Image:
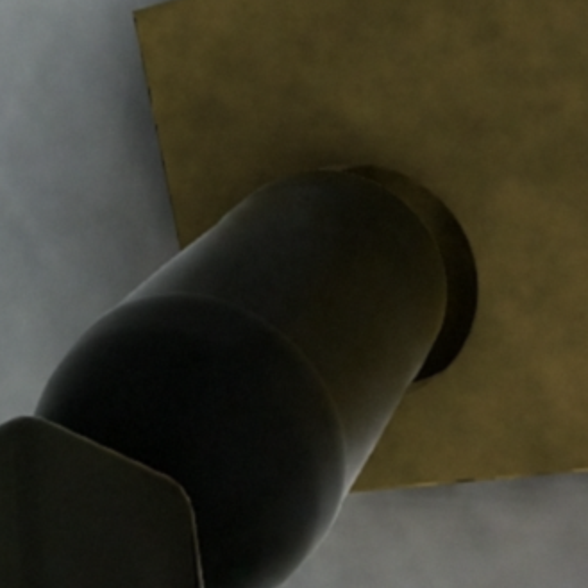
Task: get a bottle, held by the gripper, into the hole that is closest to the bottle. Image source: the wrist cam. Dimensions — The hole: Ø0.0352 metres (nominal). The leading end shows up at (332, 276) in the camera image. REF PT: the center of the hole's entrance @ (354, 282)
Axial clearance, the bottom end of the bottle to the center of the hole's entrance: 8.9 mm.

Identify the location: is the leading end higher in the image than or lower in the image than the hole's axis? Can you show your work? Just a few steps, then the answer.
Leading end at (332, 276), hole at (354, 282)
Gap along the axis ≈ 8.9 mm
Pushed straight in, it lands at (346, 272)
Its miss has a component of 9.6 px up in the image
Scale that way ≈ 6.75 px/mm
Offset = 9.6 / 6.75 = 1.4 mm
Answer: Higher

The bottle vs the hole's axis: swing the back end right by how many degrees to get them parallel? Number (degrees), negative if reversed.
2

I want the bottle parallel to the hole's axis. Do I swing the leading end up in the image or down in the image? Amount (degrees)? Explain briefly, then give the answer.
Leading end at (332, 276)
50 mm back along its center line: (216, 414)
If it were straight, that would be at (225, 307)
The difference has a component of 108.9 px down in the image
At about 9.08 px/mm, that's 108.9 / 9.08 = 12.0 mm
Its back end leans asin(12.0 / 50) = 14° that way, so its leading end points up in the image
Answer: 14° down
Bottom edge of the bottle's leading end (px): (339, 382)
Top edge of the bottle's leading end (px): (325, 167)
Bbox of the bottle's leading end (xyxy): [226, 167, 448, 382]
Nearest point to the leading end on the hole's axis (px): (340, 286)
